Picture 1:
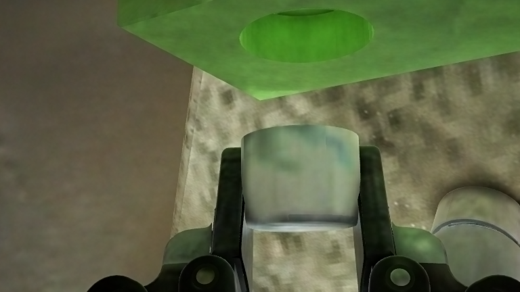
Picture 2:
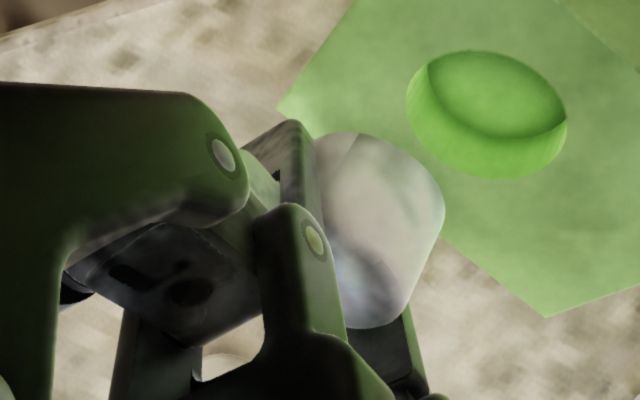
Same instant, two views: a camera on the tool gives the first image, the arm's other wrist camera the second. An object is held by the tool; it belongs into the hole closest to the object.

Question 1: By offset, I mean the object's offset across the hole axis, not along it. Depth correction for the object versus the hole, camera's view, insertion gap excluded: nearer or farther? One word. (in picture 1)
nearer

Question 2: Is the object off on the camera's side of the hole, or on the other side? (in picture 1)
the other side

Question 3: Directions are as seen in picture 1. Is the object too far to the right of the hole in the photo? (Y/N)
N

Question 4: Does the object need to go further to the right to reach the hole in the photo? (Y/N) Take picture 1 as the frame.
Y
